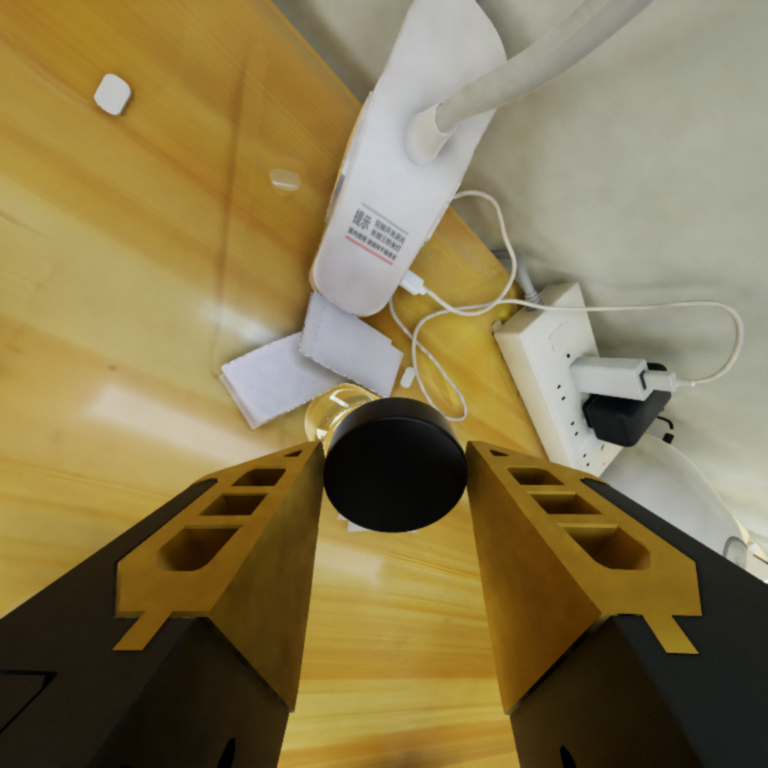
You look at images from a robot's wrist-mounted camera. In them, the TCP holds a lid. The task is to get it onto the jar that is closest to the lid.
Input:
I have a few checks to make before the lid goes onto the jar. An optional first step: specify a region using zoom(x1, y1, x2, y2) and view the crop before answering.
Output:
zoom(260, 300, 540, 580)
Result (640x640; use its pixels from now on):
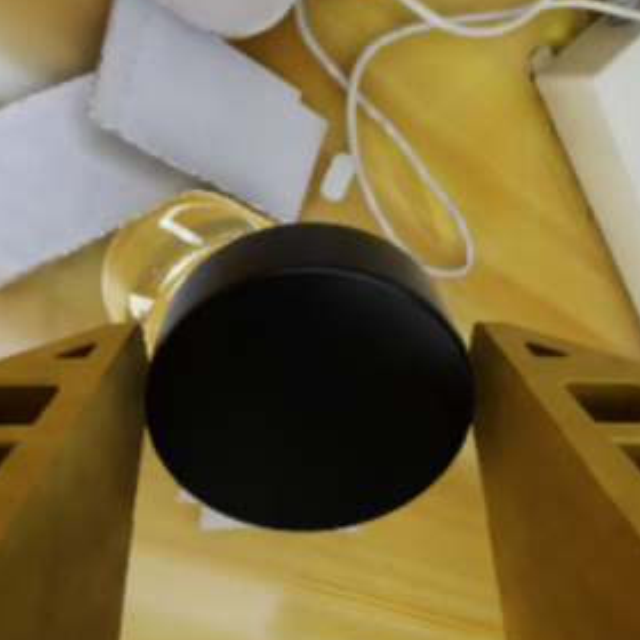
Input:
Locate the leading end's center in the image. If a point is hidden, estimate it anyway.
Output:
(305, 354)
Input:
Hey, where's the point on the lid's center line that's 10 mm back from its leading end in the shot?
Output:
(309, 397)
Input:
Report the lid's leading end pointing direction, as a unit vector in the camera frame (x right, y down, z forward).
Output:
[-0.02, -0.40, 0.92]
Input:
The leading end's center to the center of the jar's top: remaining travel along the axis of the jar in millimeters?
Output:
27.7 mm
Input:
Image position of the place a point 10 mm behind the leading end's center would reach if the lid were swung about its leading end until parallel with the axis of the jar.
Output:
(333, 381)
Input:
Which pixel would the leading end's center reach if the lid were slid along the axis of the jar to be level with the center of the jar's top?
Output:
(248, 301)
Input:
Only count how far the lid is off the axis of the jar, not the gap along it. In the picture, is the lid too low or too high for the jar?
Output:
It's too high in the picture.
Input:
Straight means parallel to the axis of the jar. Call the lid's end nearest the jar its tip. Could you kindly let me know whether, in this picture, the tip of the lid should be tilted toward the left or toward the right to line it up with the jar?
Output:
The tip should be tilted toward the left.
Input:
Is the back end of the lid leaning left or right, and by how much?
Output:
Left, 21°
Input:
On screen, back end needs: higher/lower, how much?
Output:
Higher, 14°
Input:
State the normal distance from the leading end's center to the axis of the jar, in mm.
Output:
9.5 mm
